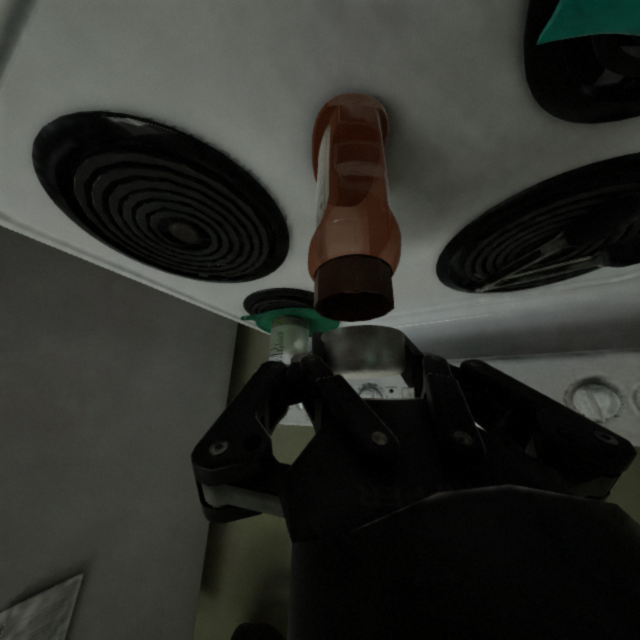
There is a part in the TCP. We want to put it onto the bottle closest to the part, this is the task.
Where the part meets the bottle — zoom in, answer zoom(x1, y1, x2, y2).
zoom(280, 290, 430, 440)
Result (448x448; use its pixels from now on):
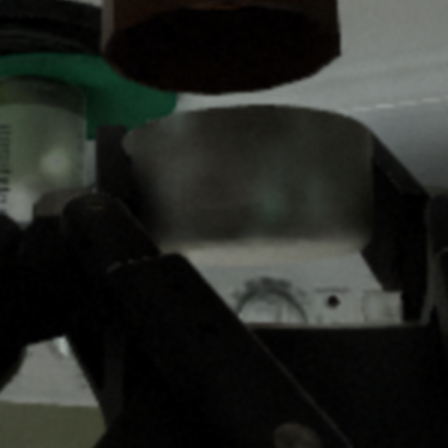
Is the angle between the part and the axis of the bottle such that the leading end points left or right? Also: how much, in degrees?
Left, 0.9°
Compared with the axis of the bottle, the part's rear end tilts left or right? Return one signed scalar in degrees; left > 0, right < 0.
-0.9
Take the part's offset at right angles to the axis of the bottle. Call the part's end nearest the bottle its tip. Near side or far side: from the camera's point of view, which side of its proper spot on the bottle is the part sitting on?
Far side
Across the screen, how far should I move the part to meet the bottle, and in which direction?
3.9 mm to the left
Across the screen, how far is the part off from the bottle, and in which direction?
3.9 mm to the right
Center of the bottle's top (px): [220, 55]
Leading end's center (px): [242, 143]
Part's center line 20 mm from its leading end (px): [247, 233]
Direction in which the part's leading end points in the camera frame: [0.01, -0.94, 0.35]
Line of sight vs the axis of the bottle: 66.9°
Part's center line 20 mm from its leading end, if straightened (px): [245, 233]
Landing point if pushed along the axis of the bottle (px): [240, 92]
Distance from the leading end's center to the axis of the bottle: 22.1 mm
